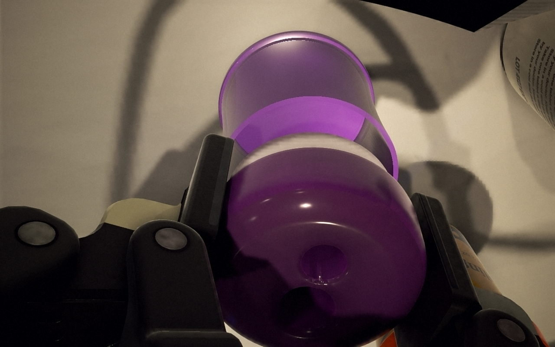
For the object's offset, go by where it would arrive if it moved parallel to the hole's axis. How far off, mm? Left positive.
0.7 mm
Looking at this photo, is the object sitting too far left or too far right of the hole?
It's sitting too far left.
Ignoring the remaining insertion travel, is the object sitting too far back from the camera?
Yes.
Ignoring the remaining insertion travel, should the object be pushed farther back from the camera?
No.
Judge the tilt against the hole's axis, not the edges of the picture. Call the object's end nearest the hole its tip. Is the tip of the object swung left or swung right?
It's swung right.
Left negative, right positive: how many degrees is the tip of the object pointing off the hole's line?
3°
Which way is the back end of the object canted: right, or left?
It's canted left.
